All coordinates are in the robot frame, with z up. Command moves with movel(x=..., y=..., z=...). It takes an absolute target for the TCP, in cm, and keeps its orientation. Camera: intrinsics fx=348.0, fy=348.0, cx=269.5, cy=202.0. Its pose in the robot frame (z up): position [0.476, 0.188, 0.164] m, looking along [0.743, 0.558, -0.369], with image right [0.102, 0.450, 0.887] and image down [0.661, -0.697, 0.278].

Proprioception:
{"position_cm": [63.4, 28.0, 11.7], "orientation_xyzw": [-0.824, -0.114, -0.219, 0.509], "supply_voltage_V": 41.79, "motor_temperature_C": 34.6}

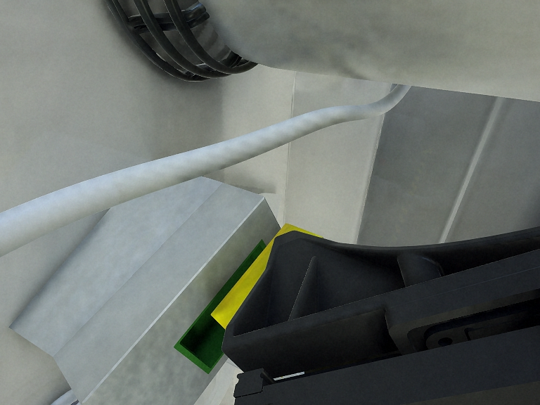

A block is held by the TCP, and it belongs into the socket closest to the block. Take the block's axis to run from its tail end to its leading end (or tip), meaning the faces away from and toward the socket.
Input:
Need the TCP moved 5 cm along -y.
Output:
movel(x=63.4, y=23.0, z=11.7)
